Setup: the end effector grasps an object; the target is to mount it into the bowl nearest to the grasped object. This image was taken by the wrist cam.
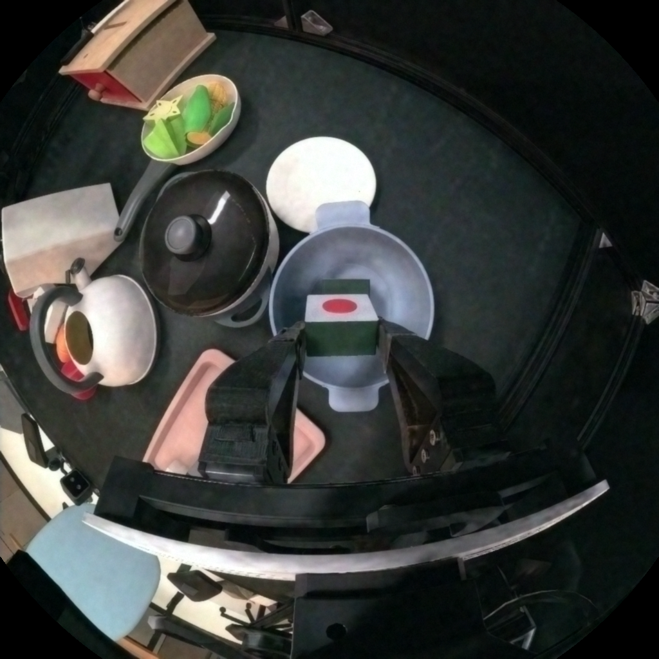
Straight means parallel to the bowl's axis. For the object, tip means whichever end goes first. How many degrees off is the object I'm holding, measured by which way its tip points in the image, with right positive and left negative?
-4°
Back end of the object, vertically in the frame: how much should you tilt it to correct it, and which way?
21°, up
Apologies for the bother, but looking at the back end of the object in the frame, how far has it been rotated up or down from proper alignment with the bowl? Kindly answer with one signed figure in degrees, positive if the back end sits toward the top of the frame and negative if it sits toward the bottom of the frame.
-21°
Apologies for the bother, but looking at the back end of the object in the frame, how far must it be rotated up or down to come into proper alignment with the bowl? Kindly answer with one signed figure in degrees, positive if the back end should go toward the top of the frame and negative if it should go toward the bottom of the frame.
+21°
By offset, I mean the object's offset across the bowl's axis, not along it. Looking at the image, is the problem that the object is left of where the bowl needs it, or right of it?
It's left of it.
